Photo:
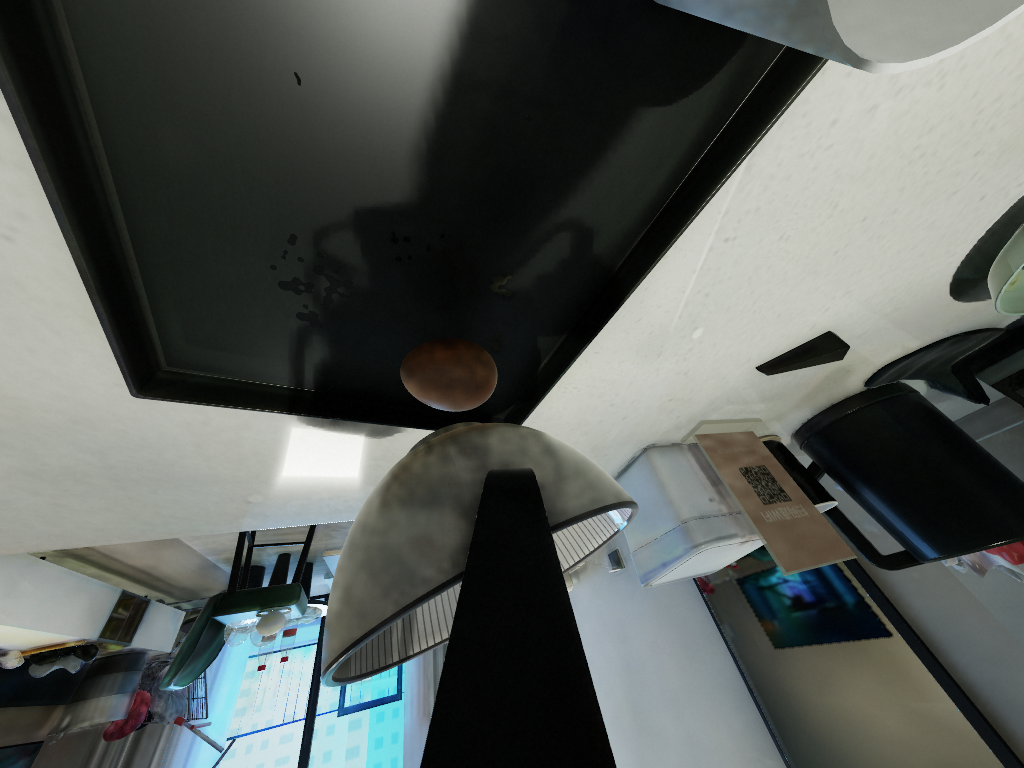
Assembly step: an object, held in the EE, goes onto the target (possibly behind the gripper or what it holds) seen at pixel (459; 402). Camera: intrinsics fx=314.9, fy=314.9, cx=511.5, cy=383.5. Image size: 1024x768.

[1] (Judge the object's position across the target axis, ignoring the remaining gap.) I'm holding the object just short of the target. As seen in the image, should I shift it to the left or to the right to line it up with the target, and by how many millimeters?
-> To the right, 6 mm
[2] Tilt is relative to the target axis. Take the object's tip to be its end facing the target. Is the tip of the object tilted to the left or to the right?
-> The tip is tilted to the left.
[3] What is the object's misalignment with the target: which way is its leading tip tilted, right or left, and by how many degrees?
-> Left, 14 degrees
